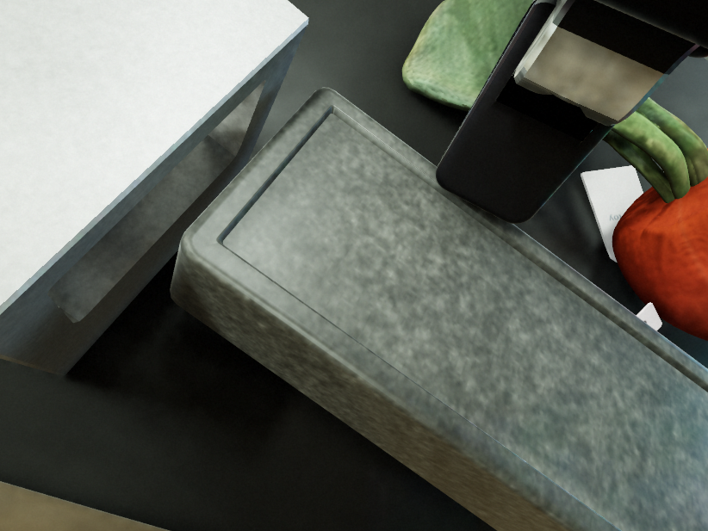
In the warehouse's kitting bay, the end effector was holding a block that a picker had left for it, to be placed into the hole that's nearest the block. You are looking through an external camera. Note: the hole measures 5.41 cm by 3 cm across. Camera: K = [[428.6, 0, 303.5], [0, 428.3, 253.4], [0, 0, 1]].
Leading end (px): [244, 187]
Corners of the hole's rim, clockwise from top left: [45, 292], [267, 77], [237, 156], [76, 326]
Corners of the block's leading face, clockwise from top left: [322, 80], [284, 156], [163, 296], [174, 240]
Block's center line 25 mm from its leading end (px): [336, 253]
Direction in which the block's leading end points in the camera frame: [-0.81, -0.58, -0.04]
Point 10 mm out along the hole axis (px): [211, 235]
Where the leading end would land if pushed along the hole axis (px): [214, 163]
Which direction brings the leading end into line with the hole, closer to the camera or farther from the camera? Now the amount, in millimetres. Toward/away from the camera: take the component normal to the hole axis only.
9.0 mm closer
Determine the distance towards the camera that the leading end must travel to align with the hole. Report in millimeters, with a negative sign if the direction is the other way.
9.0
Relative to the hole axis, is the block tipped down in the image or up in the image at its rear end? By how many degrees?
2° up
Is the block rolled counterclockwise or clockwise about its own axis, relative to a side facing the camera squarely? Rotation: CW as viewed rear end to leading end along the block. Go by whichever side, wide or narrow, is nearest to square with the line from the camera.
Clockwise
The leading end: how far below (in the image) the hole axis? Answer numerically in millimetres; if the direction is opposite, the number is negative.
-12.2
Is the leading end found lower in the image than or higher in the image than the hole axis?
Higher
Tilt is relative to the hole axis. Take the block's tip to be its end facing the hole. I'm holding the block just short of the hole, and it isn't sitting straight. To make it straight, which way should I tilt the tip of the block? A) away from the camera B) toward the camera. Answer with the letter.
B
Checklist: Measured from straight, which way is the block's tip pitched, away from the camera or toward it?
The tip is pitched 2° away from the camera.
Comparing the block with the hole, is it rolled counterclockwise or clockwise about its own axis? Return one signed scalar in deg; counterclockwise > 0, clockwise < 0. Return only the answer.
-5
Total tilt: 3°
